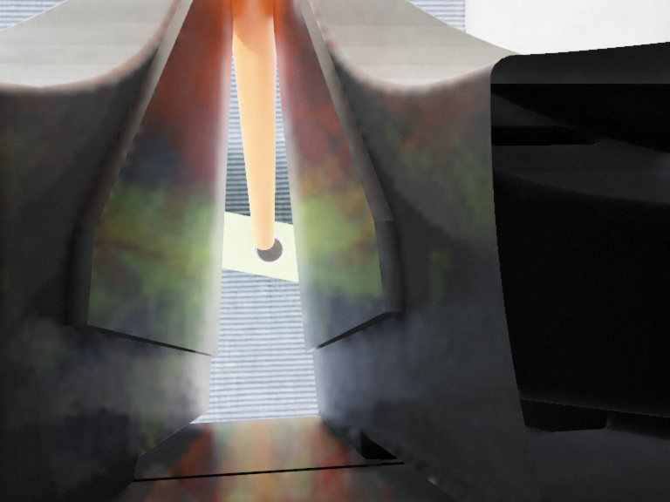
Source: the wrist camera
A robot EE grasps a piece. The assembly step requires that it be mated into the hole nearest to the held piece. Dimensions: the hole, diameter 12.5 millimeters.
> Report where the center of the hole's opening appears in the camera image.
(269, 248)

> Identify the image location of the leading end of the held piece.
(263, 240)

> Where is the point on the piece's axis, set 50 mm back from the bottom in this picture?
(261, 198)

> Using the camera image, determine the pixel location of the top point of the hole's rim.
(269, 233)

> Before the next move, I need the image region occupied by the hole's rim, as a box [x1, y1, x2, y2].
[254, 233, 283, 262]

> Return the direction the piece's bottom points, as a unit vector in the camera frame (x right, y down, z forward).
[-0.10, 0.26, 0.96]

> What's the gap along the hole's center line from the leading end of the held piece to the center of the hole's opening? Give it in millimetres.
Can't tell exactly when looking along the axis: probably 0 to 28 mm. A side view would settle it.

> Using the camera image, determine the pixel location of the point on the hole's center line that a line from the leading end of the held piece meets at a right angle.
(268, 246)

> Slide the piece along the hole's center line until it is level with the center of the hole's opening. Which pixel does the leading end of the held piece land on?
(265, 242)

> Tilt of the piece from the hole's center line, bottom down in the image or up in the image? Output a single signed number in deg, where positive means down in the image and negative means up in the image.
14

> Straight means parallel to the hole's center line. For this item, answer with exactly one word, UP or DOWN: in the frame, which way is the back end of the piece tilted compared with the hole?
UP

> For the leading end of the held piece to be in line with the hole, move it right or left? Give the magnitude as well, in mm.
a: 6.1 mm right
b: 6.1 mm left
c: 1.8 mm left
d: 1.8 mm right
d

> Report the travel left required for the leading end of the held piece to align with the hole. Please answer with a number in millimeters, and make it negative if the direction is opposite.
-1.8

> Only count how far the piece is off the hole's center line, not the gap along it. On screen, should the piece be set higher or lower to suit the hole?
lower
